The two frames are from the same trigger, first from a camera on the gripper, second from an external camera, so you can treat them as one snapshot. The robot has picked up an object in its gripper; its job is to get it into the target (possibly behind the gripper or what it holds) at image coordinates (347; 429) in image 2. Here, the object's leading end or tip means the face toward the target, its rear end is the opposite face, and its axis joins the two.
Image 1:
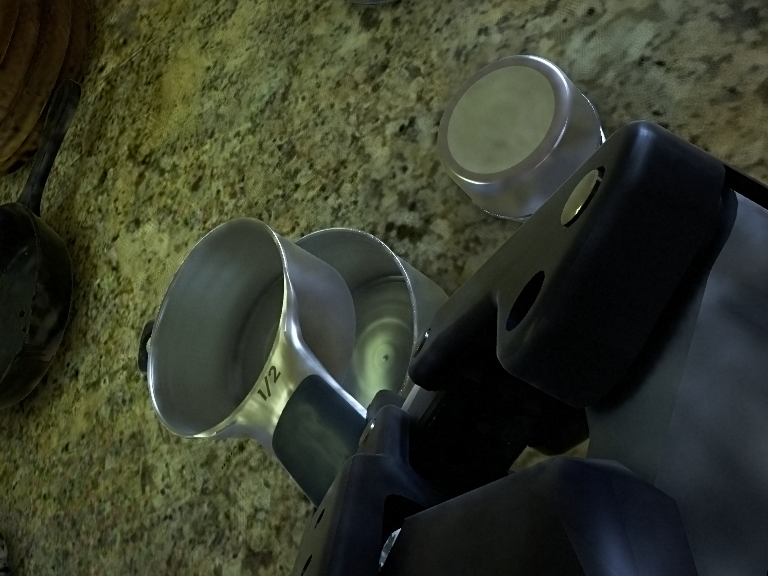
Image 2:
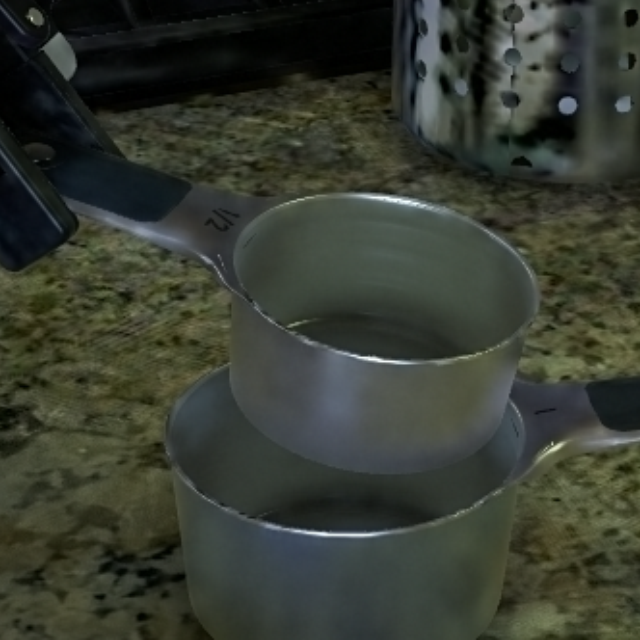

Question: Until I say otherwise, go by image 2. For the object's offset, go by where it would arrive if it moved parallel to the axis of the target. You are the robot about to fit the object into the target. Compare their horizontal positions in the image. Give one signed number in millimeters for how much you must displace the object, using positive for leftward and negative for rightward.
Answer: +4.4 mm
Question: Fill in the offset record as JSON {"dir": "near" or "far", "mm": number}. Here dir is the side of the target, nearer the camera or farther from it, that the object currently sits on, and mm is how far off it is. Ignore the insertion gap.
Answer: {"dir": "far", "mm": 4.7}
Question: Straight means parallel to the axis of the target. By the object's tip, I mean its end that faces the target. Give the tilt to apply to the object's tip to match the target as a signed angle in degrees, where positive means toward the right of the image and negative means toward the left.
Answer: +6.8°
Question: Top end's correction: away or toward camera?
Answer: away
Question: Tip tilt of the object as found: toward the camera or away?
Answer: As found, the tip is tilted 3.4° away from the camera.
